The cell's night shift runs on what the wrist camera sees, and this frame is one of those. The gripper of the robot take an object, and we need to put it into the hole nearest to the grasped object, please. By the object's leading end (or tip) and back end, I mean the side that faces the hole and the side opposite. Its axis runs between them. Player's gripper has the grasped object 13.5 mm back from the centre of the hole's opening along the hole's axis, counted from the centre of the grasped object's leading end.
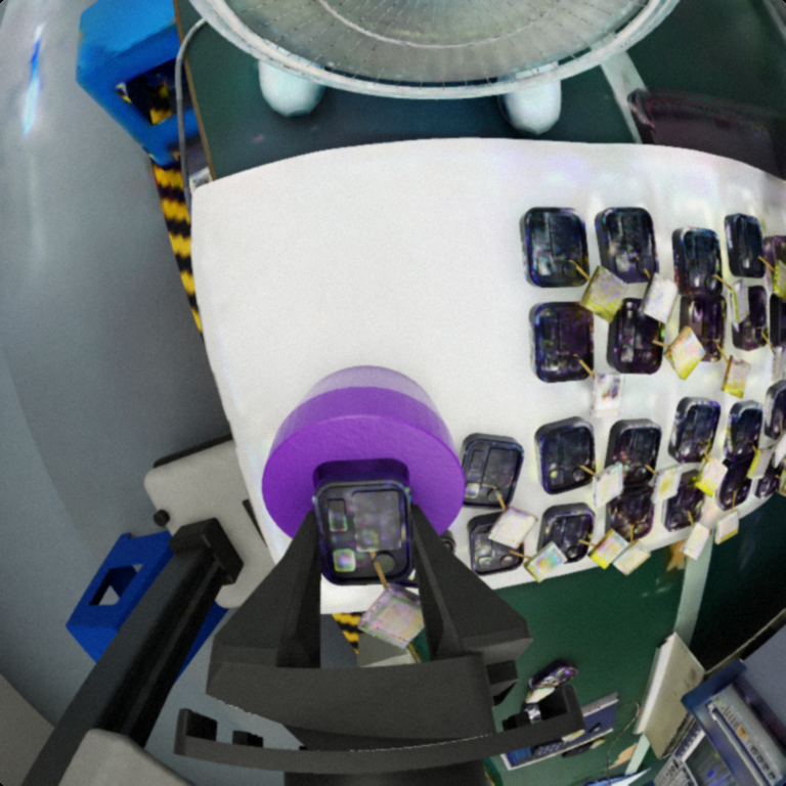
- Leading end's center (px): [364, 524]
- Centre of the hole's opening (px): [363, 502]
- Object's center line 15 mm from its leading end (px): [364, 538]
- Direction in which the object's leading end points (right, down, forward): [-0.07, -0.06, 1.00]
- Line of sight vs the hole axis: 46 degrees
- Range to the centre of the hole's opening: 17.9 cm
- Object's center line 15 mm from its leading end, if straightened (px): [365, 551]
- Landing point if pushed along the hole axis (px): [364, 502]

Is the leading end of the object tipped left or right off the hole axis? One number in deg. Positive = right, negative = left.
0

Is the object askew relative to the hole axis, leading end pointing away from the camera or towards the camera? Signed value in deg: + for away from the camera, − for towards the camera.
26

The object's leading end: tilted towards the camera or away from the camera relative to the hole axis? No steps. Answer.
Away

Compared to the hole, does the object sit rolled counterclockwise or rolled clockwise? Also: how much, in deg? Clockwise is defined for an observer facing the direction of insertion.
1 degree clockwise

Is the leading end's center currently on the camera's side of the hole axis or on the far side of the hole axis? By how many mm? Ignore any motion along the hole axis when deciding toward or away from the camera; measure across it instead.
0 mm
